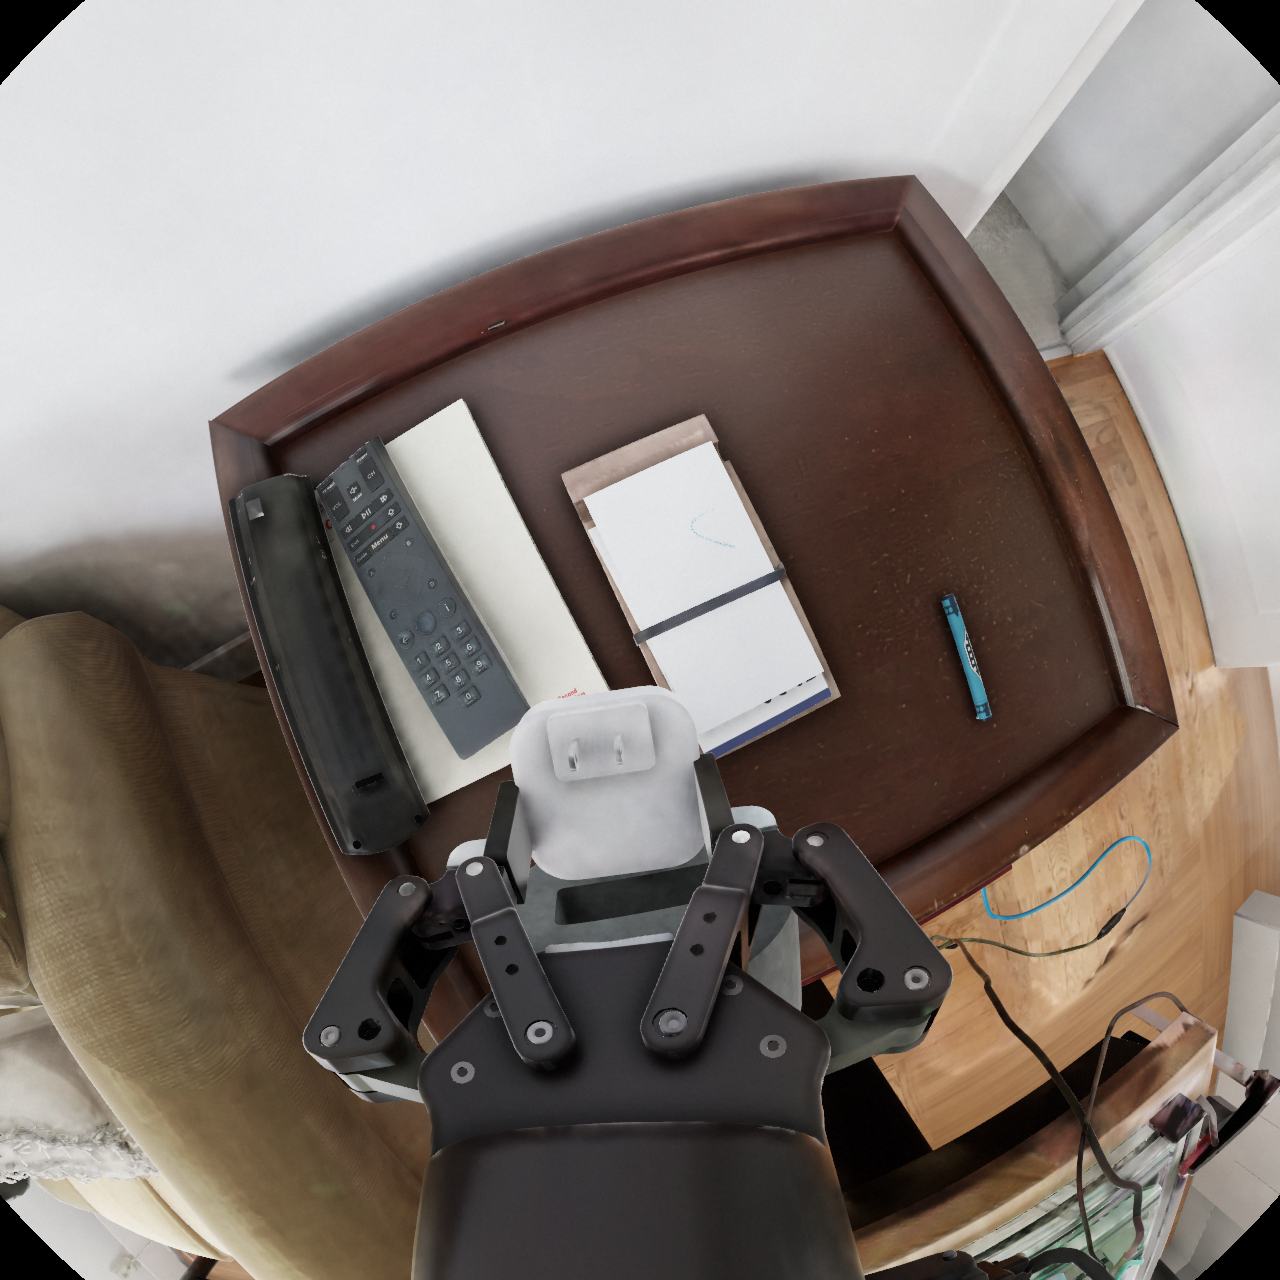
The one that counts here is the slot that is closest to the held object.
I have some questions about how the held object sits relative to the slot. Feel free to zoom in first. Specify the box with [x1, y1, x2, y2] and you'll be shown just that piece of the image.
[380, 690, 750, 1060]
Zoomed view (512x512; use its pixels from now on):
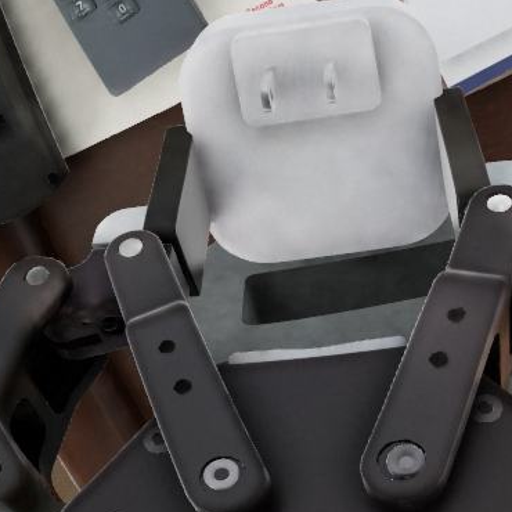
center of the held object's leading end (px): (336, 237)
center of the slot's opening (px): (362, 281)
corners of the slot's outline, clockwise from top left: (245, 275), (473, 234), (491, 283), (239, 327)
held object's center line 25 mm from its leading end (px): (320, 148)
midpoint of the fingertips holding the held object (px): (319, 130)
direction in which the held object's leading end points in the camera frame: [0.14, 0.98, 0.13]
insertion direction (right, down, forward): [0.18, 0.97, 0.18]
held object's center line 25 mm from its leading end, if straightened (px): (316, 151)
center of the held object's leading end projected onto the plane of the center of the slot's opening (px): (345, 278)
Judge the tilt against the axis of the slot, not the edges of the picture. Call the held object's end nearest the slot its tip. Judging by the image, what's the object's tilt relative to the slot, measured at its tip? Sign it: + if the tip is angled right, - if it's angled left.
-2°
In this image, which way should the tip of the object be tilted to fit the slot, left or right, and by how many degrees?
Right, 2 degrees
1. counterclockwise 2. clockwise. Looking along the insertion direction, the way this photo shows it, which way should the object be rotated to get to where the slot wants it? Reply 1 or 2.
1
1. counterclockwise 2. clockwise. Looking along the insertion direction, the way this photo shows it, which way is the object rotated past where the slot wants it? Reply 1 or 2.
2
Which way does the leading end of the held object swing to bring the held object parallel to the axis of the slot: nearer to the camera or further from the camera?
further
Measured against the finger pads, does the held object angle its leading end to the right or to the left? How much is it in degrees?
0 degrees
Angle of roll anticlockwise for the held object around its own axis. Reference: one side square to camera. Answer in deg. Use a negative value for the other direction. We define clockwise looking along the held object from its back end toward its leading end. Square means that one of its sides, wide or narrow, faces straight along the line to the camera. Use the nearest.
-5
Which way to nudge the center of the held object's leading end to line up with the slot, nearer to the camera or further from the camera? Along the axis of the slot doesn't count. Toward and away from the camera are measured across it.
nearer
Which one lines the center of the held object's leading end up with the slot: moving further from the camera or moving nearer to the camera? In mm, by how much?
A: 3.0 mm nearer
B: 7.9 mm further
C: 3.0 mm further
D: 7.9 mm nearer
A
